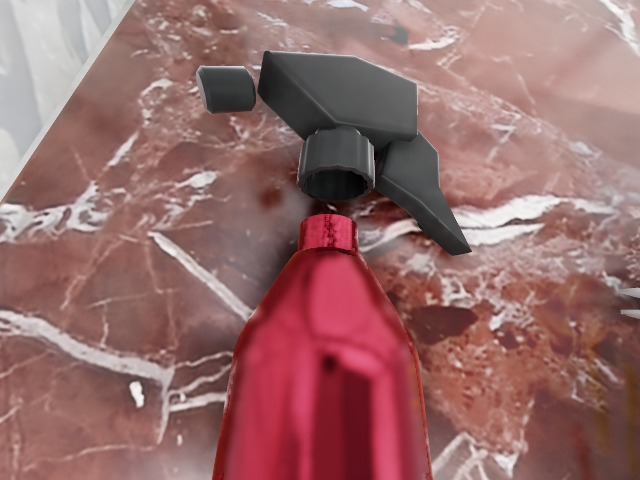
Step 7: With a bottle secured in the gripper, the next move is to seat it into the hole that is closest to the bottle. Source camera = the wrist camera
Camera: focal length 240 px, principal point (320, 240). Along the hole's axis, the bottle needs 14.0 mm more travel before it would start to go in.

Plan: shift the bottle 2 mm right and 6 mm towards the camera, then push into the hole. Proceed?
Not yet. Tilt the bottle's back end 9° away from the camera, pivoting on its leading end. Then make that move, and slide it straight in.
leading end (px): (328, 228)
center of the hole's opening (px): (335, 186)
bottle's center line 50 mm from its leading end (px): (324, 389)
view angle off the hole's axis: 62°
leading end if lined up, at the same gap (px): (334, 223)
